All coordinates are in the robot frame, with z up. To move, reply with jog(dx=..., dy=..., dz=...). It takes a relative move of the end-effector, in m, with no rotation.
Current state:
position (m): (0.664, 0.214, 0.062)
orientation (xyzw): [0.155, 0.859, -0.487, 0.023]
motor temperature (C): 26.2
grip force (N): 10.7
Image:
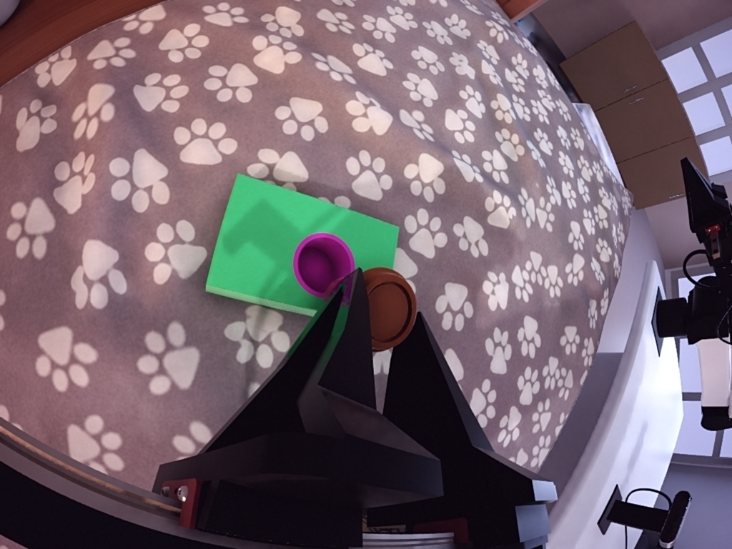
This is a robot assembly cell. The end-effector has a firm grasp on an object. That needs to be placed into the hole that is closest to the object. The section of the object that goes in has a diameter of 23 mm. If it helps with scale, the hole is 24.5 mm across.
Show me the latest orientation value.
[0.155, 0.859, -0.487, 0.023]
